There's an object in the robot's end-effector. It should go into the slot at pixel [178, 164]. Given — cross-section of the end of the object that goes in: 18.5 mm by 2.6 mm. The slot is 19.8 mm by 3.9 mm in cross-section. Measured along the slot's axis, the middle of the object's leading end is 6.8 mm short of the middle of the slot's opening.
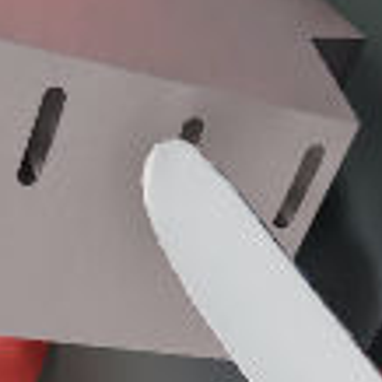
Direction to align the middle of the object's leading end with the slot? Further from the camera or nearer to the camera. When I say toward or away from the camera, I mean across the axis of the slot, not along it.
further
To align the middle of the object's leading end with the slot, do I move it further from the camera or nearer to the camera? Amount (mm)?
8.1 mm further
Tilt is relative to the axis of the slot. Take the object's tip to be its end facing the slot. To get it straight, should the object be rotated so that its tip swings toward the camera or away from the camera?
Away from the camera
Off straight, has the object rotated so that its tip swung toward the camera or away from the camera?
Toward the camera
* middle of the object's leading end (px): (152, 159)
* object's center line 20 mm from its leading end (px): (205, 230)
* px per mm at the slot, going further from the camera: 4.6
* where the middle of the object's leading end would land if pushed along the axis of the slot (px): (143, 136)
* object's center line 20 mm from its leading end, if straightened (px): (182, 232)
